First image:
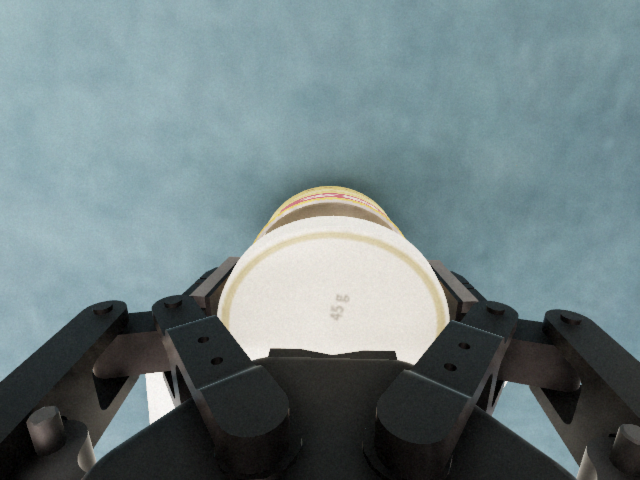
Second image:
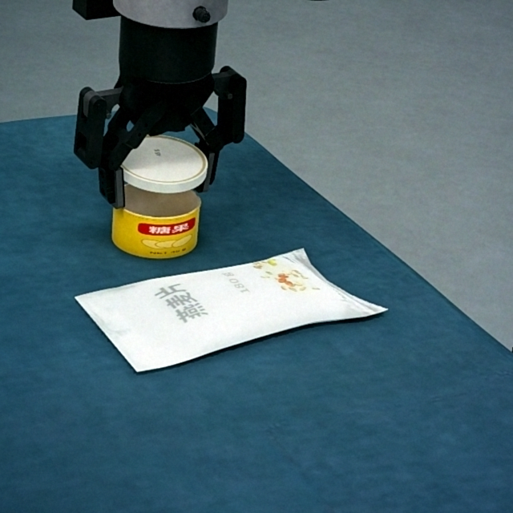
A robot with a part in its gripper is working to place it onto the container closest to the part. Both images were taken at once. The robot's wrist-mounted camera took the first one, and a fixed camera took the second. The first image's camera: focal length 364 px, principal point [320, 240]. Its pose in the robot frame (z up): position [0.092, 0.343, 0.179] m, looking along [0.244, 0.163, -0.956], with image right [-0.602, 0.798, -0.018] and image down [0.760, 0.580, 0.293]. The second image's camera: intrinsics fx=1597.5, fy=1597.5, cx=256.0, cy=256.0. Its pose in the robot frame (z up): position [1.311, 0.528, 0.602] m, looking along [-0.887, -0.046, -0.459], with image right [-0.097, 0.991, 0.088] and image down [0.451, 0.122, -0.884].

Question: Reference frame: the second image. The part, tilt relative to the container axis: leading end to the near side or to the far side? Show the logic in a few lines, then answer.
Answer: If it were straight, the part would be seen about 66° from end-on
It's seen about 59° from end-on
Its back end leans 66 - 59 = 7° to the near side, so its leading end points to the far side
Final answer: Far side
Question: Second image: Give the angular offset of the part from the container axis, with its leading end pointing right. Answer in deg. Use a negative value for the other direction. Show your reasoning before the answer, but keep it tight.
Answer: Leading end at [160, 167]
10 mm back along its center line: [161, 157]
If it were straight, that would be at [160, 156]
The difference has a component of 0.6 px right
At about 1.24 px/mm, that's 0.6 / 1.24 = 0.5 mm
Its back end leans asin(0.5 / 10) = 3° that way, so its leading end points left
Final answer: -3
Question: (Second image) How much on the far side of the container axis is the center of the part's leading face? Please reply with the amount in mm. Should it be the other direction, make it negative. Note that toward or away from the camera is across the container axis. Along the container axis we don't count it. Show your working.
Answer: The second image: leading end at [160, 167], container at [157, 198]
The first image: leading end at [332, 317], container at [330, 282]
Let g be the gap along the axis, d the offset away from the second image's camera, and s the offset to the right in the second image
s ≈ 0.8 mm
In the second image it looks 24.9 mm out along the axis: 0.9 g + 0.43 d = 24.9
In the first image it looks 12.0 mm out along the axis: 0.4 g - 0.78 d + 0.48 s = 12.0
Solving: g = 27.9 mm, d = -0.6 mm
Final answer: -0.6
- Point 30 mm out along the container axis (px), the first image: [330, 317]
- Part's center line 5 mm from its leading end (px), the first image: [332, 326]
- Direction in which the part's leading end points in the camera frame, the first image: [0.03, -0.41, 0.91]
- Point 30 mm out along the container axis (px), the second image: [159, 165]
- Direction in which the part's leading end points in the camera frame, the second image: [-0.14, 0.82, 0.56]
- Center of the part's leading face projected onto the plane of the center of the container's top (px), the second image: [158, 198]
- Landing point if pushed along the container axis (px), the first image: [331, 284]
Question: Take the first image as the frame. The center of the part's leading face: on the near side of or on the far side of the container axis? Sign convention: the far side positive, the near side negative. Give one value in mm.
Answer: +0.9
